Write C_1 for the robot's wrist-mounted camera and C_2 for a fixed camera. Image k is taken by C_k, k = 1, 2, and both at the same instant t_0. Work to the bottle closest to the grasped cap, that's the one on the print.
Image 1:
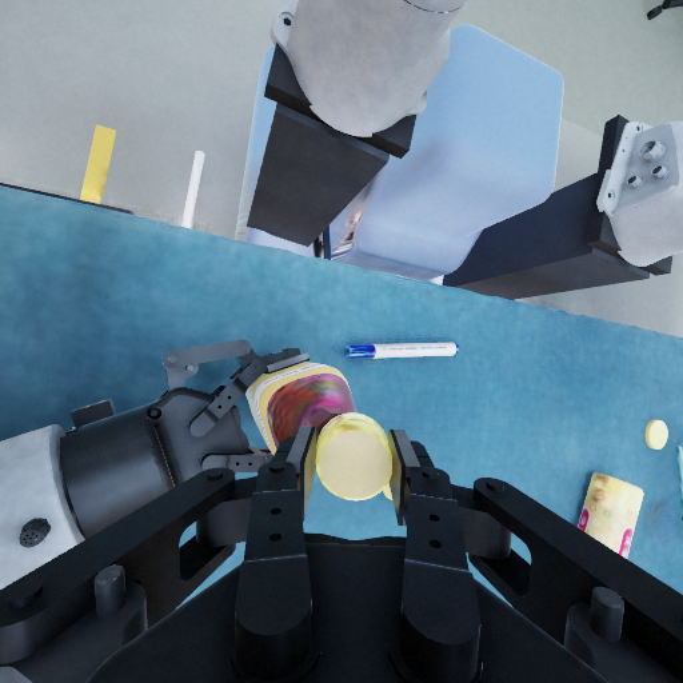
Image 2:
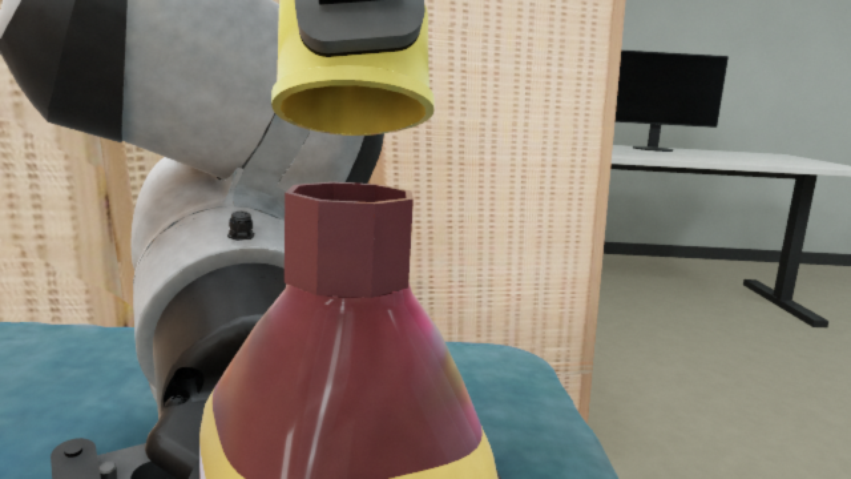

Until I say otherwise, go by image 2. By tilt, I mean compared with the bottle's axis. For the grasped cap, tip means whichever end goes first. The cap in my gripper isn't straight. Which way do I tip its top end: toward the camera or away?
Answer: Toward the camera.
